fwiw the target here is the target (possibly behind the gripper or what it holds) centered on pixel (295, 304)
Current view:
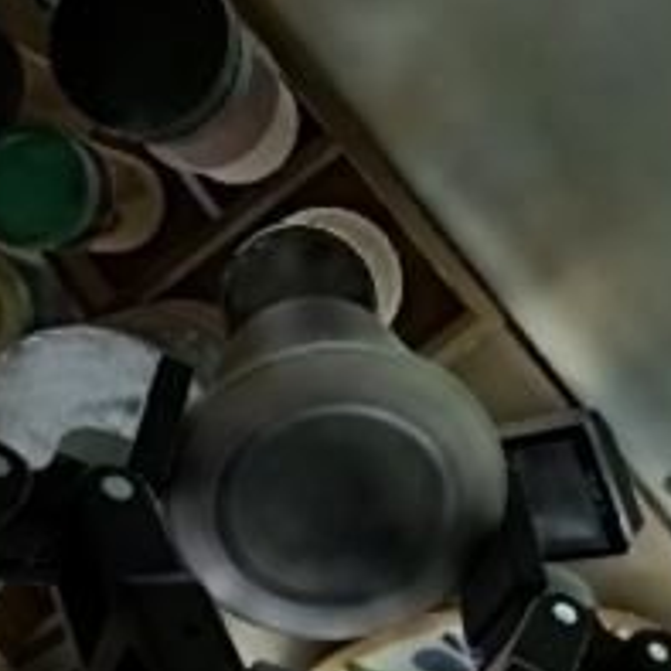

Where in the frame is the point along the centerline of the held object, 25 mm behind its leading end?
(322, 430)
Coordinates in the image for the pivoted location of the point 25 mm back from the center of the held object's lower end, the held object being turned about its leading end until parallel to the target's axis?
(306, 406)
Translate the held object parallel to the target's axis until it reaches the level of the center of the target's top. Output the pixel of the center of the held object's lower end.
(323, 370)
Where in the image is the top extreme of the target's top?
(296, 227)
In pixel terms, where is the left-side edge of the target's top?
(218, 303)
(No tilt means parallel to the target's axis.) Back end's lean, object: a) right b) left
a
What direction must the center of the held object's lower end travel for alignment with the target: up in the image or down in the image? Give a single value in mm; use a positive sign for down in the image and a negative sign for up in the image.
-18
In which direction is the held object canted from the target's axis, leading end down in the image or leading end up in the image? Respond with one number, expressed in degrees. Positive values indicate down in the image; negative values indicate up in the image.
-13.1
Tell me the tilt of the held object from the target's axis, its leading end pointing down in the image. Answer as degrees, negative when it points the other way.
-13.1
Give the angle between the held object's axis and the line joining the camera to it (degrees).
22.4
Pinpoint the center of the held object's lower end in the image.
(314, 388)
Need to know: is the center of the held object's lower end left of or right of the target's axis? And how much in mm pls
8 mm right
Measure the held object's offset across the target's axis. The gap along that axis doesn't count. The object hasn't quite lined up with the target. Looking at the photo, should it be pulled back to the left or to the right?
It should be pulled back to the left.
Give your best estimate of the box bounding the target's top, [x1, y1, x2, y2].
[219, 228, 373, 380]
